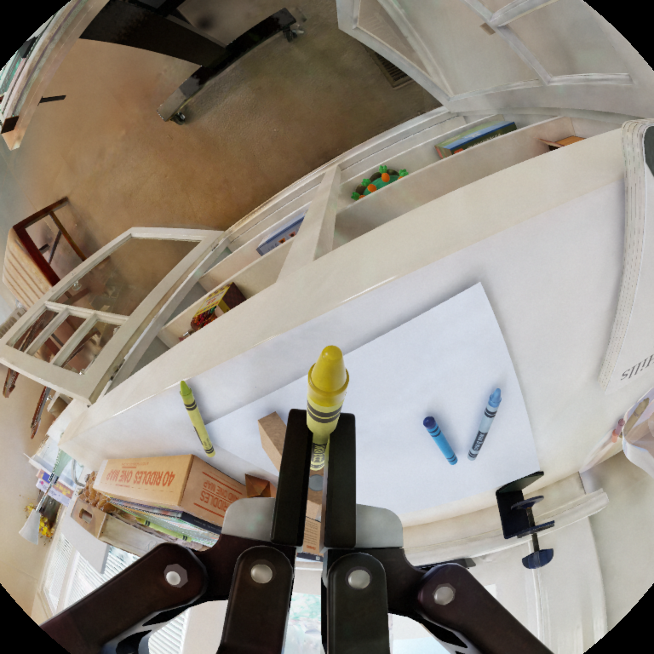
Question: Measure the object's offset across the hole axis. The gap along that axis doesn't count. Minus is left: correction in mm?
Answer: 2.4 mm
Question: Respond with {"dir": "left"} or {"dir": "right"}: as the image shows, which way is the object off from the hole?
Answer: {"dir": "left"}
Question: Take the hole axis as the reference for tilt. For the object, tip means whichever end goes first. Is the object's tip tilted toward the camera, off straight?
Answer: No.
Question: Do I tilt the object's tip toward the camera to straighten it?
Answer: Yes.
